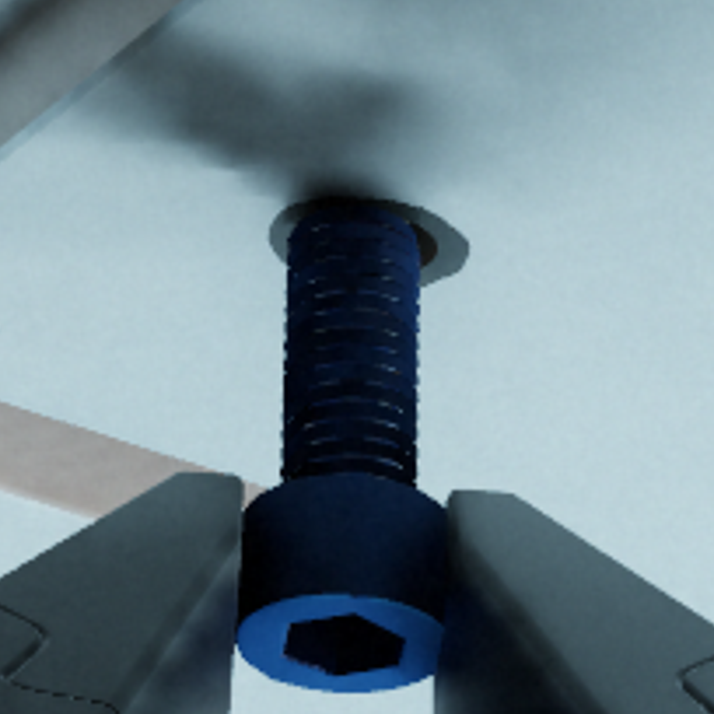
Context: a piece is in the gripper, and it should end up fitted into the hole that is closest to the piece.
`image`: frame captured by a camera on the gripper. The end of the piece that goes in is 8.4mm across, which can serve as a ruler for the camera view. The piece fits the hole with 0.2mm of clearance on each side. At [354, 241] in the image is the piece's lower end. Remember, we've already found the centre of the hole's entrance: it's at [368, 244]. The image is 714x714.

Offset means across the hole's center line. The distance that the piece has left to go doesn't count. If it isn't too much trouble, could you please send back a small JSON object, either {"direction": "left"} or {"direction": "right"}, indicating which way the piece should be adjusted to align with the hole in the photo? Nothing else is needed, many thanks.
{"direction": "right"}
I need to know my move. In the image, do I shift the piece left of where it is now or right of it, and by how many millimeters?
Right of it, 0.9 mm
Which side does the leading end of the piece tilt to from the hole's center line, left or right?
left
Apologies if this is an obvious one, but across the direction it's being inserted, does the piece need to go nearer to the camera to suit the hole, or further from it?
further
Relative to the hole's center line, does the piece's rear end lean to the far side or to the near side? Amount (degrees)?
6.8° to the near side
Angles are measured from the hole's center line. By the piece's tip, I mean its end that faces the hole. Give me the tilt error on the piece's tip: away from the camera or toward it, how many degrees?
Away from the camera, 6.8°
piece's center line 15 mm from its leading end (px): [348, 451]
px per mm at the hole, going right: 15.9
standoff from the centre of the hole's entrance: 1.8 mm
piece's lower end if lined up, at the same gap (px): [365, 270]
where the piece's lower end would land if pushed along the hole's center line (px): [356, 215]
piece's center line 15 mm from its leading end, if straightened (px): [333, 463]
